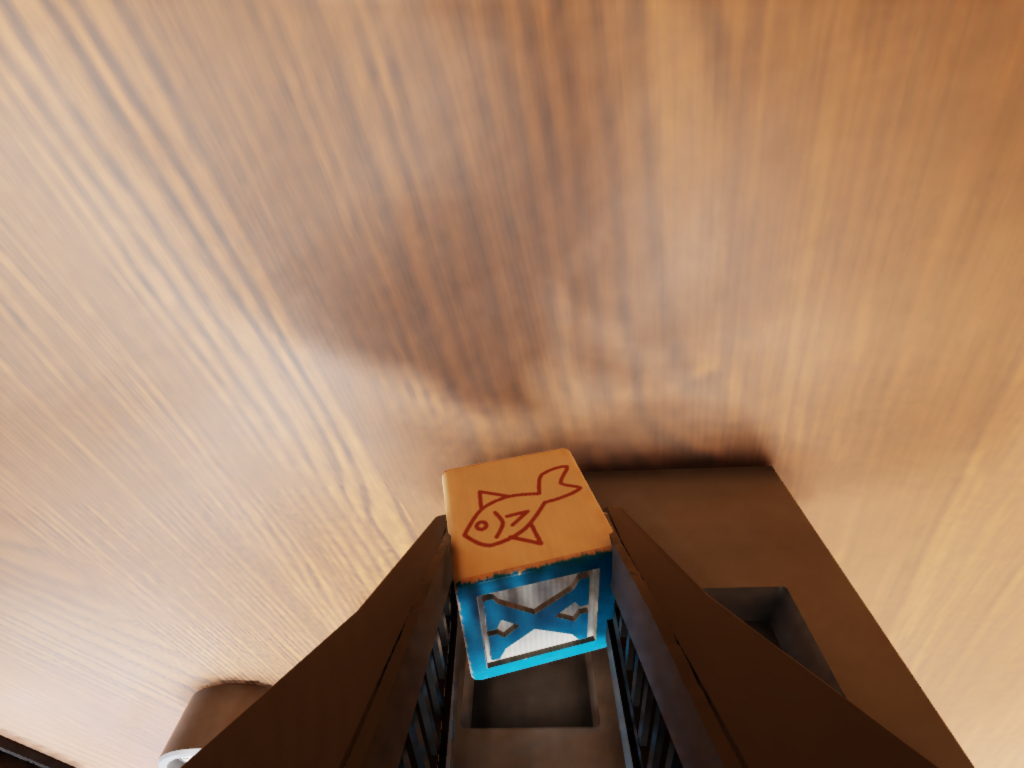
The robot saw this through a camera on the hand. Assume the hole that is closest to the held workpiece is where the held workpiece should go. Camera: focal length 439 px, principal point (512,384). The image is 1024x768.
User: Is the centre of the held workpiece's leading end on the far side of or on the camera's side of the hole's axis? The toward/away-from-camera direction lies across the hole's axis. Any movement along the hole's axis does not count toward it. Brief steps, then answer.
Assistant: Leading end at (527,598), hole at (528,651)
Gap along the axis ≈ 20.3 mm
Pushed straight in, it lands at (530,642)
Its miss has a component of 9.3 px away from the camera
Scale that way ≈ 4.17 px/mm
Offset = 9.3 / 4.17 = 2.2 mm
So: far side

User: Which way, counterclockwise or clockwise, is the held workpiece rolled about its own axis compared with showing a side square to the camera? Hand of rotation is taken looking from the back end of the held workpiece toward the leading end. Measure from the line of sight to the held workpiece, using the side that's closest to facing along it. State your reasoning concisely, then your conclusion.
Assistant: Across its leading end, its midline runs from (463,613) to (589,584)
Square to the camera, that would run from (463,602) to (592,594)
So it's rolled about 11° counterclockwise
So: counterclockwise

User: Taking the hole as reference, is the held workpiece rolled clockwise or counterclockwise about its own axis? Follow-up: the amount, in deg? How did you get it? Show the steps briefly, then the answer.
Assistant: Across its leading end, its midline runs from (463,613) to (589,584)
Matched to the hole, that would run from (463,600) to (592,597)
So it's rolled about 13° counterclockwise
So: 13° counterclockwise

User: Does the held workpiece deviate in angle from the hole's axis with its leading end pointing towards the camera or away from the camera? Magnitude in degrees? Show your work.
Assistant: If it were straight, the held workpiece would be seen about 30° from end-on
It's seen about 35° from end-on
Its back end leans 35 - 30 = 5° away from the camera, so its leading end points towards the camera
So: 5° towards
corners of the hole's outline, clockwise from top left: (471,593), (583,591), (601,726), (459,728)
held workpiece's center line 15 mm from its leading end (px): (525,554)
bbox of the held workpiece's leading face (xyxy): [456, 535, 615, 684]
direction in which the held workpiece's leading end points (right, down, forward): [0.06, 0.87, 0.49]
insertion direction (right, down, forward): [0.06, 0.83, 0.56]
